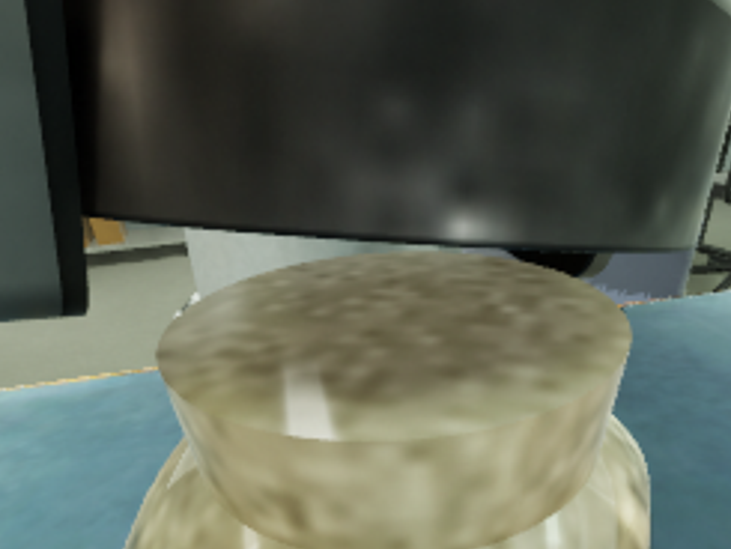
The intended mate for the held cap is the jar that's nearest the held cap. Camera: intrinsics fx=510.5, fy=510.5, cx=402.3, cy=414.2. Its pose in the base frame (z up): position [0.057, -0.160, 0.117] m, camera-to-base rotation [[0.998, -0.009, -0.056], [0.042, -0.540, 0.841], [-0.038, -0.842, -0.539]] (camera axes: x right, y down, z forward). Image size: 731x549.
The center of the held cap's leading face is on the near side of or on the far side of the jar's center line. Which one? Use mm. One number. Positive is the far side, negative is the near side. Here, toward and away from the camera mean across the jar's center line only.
1.9
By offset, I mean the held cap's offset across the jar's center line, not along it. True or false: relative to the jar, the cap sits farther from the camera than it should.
True
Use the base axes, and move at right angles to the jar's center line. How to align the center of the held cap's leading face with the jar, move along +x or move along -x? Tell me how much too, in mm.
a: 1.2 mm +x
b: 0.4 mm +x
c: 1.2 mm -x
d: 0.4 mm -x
a
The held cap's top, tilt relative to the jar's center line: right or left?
right
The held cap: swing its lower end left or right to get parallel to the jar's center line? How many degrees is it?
right, 6°
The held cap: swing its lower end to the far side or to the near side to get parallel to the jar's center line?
far side
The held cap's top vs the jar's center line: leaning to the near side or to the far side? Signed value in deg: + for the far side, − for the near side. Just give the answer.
10
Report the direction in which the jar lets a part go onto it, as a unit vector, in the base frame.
[0.00, 0.00, -1.00]
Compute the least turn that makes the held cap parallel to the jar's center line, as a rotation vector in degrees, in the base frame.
[11, -5, 0]
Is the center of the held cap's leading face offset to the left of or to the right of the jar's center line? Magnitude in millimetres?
left, 1.1 mm
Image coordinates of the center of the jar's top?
[393, 311]
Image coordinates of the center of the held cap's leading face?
[379, 222]
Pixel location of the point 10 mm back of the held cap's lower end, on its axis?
[383, 123]
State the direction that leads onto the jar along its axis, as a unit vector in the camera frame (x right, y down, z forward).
[0.04, 0.84, 0.54]
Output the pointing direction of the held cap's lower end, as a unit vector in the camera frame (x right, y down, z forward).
[-0.06, 0.92, 0.38]
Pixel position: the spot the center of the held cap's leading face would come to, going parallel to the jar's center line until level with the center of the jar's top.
[384, 306]
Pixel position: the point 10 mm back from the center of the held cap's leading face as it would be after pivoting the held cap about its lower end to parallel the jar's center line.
[373, 122]
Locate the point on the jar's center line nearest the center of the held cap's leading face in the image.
[388, 226]
